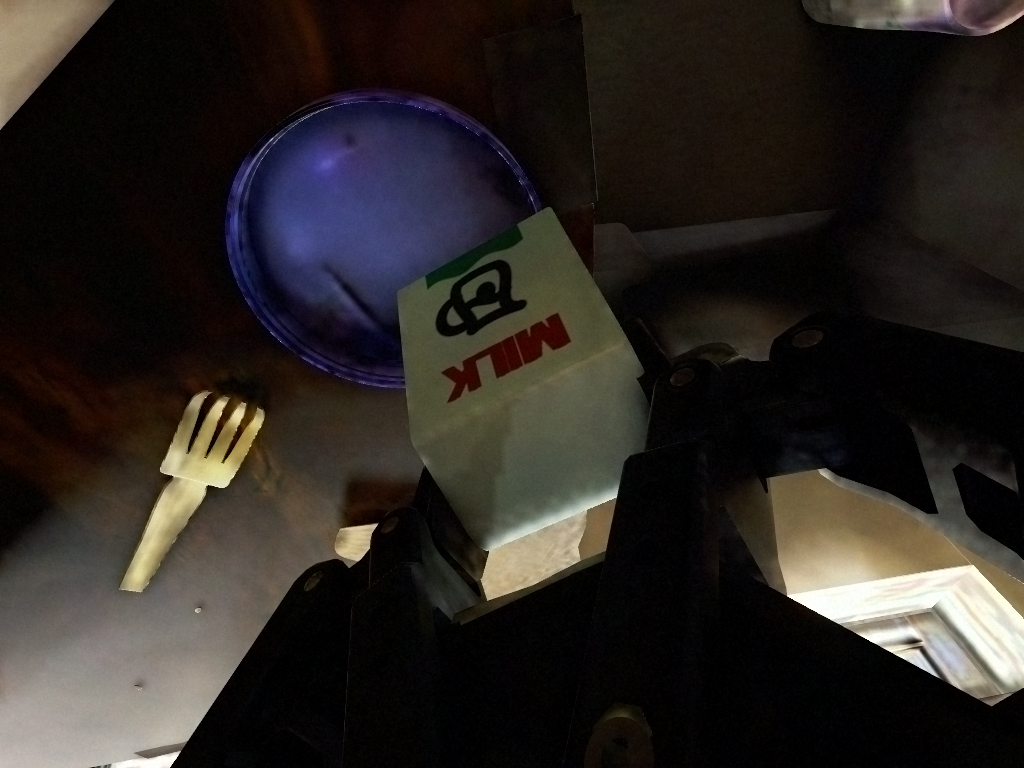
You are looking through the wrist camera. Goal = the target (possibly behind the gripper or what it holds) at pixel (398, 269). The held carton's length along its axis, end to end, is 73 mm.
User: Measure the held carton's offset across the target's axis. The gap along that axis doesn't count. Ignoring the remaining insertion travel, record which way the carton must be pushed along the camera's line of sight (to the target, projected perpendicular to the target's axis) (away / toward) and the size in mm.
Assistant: Toward, 12 mm
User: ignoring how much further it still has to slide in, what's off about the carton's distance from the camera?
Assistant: it's too far
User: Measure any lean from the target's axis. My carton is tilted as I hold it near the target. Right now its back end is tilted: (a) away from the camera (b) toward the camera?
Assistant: a
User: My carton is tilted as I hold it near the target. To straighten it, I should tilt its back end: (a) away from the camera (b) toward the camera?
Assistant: b
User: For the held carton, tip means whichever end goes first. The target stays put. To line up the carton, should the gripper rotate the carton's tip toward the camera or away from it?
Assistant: Rotate the tip 9° away from the camera.
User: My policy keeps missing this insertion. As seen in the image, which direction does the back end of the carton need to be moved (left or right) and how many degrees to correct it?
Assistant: Left, 3 degrees
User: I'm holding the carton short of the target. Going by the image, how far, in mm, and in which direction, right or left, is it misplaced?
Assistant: 34 mm, right
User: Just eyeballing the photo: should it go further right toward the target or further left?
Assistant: It should go further left.
